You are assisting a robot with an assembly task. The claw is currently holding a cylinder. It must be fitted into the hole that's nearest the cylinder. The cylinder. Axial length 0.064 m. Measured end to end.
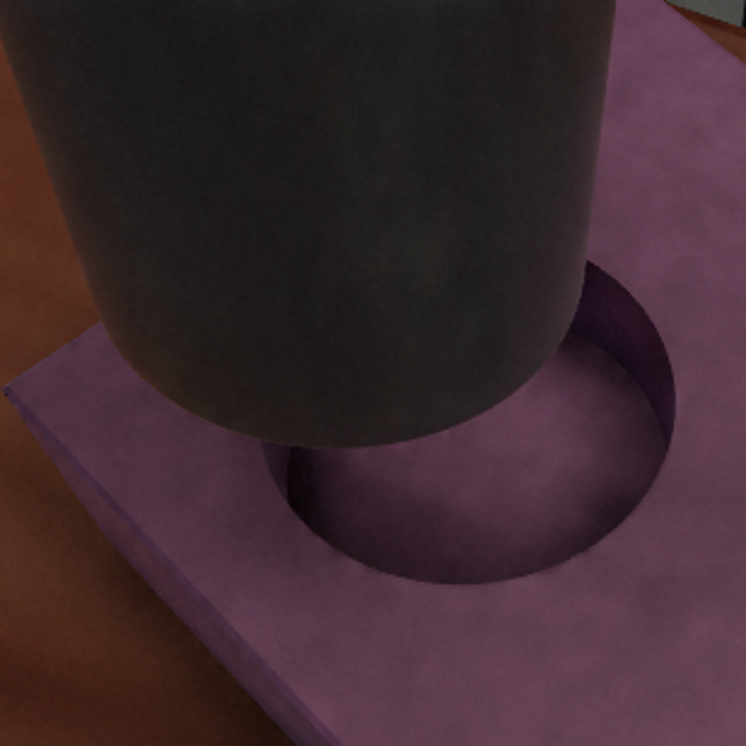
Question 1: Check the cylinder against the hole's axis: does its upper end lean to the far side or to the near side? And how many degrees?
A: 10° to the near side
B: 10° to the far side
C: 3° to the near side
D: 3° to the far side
D
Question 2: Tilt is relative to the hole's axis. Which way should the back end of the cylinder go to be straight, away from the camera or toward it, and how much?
Toward the camera, 3 degrees.
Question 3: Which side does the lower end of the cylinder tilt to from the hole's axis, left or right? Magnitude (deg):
Left, 5°
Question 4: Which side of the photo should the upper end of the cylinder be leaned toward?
The left.
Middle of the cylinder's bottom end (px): [344, 253]
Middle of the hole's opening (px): [468, 396]
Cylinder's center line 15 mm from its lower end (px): [330, 123]
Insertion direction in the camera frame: [-0.05, 0.42, 0.91]
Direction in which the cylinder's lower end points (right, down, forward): [-0.13, 0.49, 0.86]
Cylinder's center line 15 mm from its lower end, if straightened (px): [313, 133]
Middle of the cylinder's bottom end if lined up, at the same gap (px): [447, 247]
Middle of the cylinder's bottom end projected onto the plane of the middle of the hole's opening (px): [381, 402]
